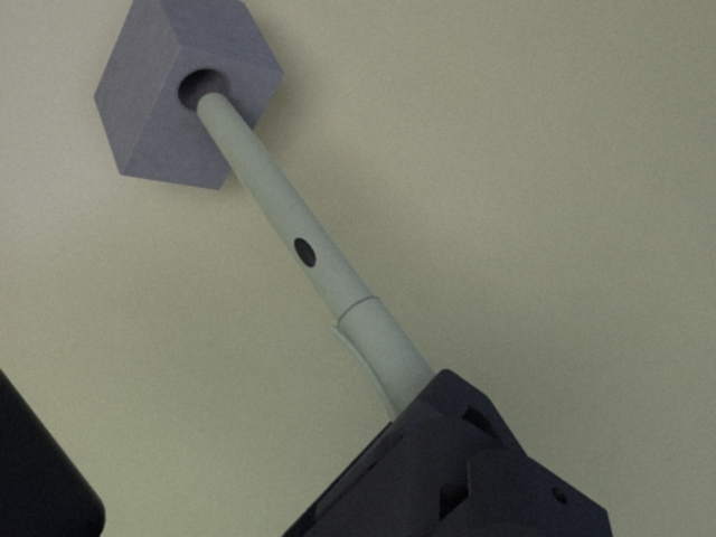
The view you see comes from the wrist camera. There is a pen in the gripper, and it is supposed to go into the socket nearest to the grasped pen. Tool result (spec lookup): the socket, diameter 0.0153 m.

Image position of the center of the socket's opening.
(203, 90)

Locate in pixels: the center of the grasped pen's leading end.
(208, 102)

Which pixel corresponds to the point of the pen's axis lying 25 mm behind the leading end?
(248, 158)

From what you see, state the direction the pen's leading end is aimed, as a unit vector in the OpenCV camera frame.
[-0.53, -0.73, 0.43]

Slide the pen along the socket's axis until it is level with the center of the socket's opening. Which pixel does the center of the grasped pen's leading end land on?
(206, 96)

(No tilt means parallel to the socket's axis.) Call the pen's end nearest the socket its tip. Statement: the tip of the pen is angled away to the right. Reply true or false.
false

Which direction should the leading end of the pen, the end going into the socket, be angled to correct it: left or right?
right

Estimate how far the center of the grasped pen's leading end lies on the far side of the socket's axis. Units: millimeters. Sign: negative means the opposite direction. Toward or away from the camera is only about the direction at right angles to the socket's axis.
+3

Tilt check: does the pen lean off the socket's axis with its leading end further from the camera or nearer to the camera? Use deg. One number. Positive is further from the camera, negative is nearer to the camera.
-8

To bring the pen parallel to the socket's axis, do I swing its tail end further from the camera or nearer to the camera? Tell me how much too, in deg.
8° nearer
